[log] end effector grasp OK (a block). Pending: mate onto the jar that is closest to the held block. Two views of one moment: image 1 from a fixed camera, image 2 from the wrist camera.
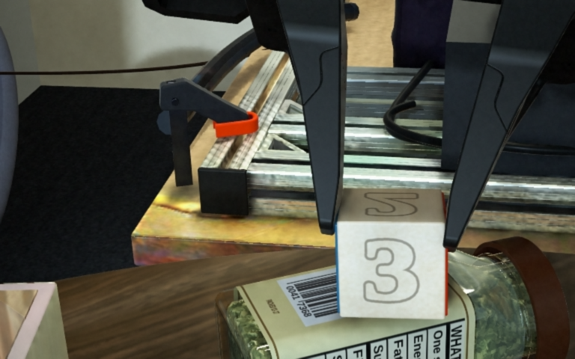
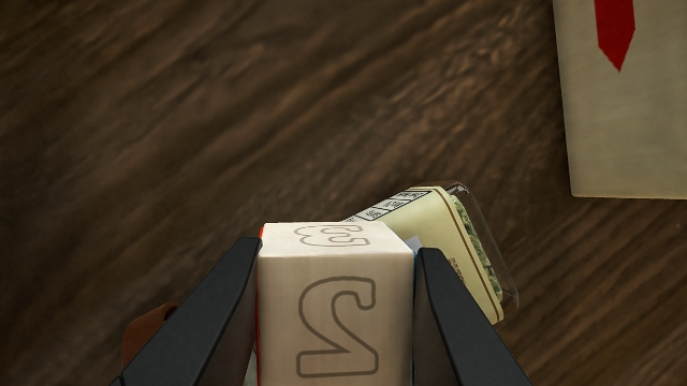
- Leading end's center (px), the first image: (392, 297)
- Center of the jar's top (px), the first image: (375, 286)
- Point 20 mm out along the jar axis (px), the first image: (376, 230)
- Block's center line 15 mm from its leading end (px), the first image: (392, 250)
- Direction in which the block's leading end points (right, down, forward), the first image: [0.03, 0.95, 0.32]
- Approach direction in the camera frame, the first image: [0.03, 0.90, 0.43]
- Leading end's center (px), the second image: (325, 278)
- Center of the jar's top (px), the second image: (344, 321)
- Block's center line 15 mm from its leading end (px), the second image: (329, 299)
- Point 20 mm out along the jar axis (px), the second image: (353, 347)
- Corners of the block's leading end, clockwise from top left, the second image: (261, 222), (386, 220), (384, 330), (263, 335)
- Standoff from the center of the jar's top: 4.1 mm
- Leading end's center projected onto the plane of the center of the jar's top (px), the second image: (324, 275)
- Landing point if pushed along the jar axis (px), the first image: (392, 308)
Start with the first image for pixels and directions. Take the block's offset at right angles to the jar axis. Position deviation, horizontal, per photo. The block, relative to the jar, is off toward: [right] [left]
Right
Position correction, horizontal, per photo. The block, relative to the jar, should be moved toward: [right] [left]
Left
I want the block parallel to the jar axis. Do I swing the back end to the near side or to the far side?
Near side
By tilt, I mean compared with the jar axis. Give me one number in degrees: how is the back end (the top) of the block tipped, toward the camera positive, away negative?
-7°
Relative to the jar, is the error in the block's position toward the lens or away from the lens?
Toward the lens
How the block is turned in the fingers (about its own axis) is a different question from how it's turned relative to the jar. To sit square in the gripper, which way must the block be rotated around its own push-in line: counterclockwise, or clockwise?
It must be rotated clockwise, by 4 degrees.
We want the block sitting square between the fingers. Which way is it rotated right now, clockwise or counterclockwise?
Right now it's rotated counterclockwise, by 4°.
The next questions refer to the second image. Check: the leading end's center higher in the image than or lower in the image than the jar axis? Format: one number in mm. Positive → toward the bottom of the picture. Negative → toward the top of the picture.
-12.4
